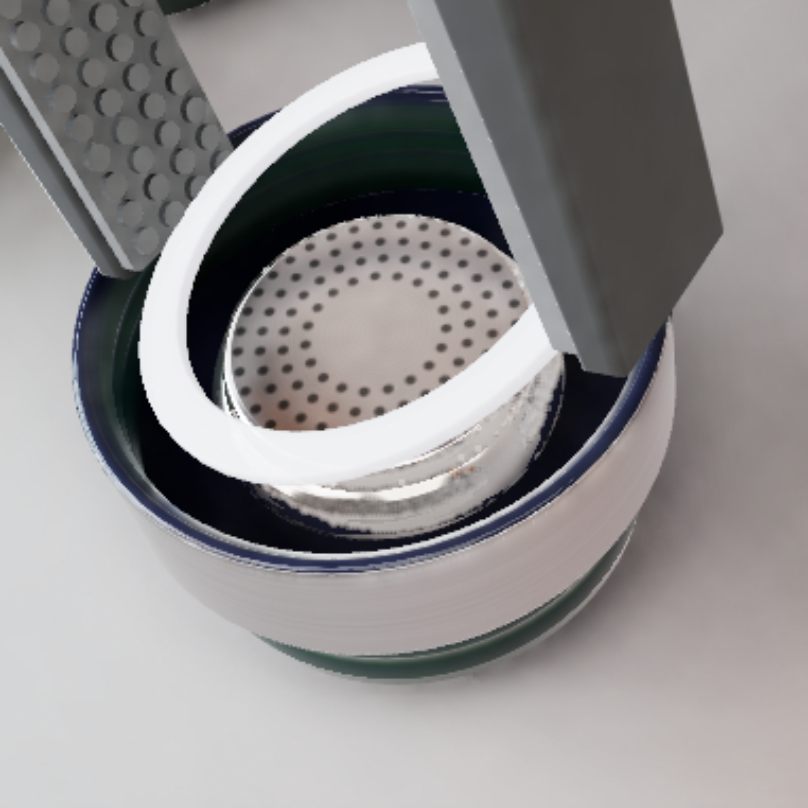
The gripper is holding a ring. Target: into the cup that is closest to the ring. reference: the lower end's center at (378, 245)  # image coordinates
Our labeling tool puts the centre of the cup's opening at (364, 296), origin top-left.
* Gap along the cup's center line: 9.9 mm
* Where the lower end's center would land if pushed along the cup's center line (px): (394, 300)
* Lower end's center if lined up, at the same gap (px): (348, 240)
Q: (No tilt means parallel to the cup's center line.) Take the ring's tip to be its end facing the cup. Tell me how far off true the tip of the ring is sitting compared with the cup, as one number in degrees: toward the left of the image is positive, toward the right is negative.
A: -17°
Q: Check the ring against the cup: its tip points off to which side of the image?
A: Right
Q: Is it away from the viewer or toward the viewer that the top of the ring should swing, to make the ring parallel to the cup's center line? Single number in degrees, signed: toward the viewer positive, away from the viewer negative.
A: 7
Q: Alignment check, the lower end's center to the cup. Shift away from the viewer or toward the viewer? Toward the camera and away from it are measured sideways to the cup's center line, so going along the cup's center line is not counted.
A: Away
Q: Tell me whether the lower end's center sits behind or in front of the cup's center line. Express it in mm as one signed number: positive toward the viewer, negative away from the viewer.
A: 1.8
